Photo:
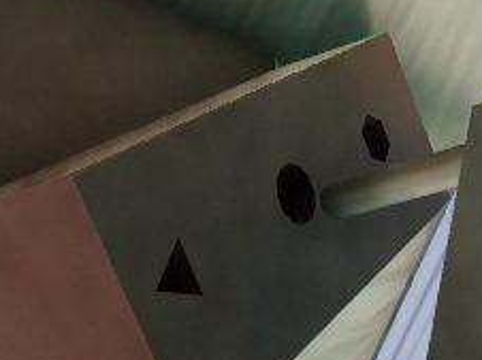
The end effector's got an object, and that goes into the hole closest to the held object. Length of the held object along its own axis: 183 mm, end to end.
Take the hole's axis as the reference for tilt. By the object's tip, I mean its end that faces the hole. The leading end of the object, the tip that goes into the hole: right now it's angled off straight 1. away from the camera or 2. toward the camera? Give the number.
1
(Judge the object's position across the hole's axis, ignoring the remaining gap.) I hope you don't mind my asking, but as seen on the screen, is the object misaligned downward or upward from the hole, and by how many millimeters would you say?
Downward, 3.1 mm
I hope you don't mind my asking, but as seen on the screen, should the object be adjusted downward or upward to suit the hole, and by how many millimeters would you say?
Upward, 3.1 mm
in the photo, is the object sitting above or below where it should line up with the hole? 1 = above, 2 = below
2
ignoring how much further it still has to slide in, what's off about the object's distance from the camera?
it's too far
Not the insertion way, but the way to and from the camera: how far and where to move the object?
4.0 mm closer to the camera
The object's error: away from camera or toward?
Away from the camera.
